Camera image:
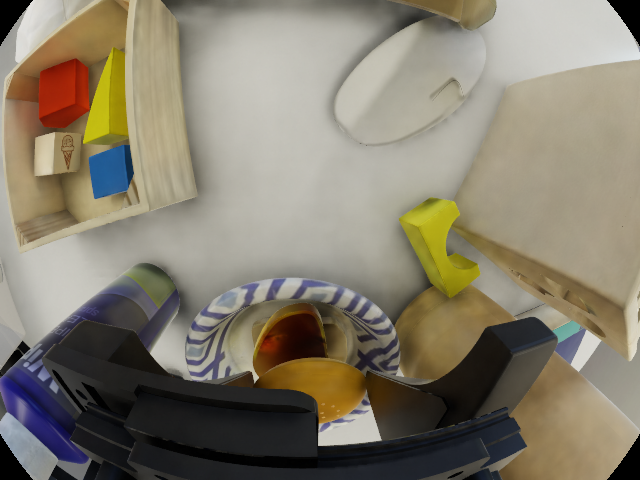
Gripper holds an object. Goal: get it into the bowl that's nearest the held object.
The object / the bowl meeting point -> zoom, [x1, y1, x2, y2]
[140, 130, 490, 480]
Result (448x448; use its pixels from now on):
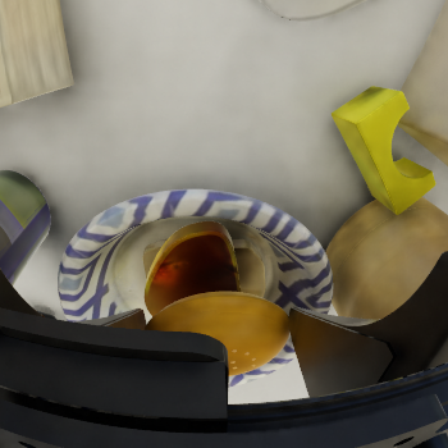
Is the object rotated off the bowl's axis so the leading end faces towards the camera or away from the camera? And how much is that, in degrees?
towards, 10°
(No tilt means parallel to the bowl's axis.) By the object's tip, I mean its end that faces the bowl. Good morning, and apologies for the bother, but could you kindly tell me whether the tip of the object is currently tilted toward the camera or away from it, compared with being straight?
Toward
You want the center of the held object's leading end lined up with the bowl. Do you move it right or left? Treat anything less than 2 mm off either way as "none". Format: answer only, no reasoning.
left
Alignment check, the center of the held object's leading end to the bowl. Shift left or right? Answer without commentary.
left
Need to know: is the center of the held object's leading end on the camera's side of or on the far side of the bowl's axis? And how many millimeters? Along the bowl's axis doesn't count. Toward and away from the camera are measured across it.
camera's side, 0.9 mm
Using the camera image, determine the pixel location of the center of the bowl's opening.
[195, 320]
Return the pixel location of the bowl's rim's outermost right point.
[315, 310]
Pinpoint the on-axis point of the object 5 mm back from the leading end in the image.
[216, 337]
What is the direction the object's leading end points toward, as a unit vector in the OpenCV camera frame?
[-0.11, -0.43, 0.90]
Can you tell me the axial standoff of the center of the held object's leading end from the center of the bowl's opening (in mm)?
7.8 mm
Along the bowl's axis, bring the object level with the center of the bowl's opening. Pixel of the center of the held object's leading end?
[214, 318]
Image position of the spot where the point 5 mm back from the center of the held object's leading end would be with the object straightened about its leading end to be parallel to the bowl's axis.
[216, 336]
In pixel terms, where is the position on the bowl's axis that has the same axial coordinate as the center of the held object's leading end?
[195, 331]
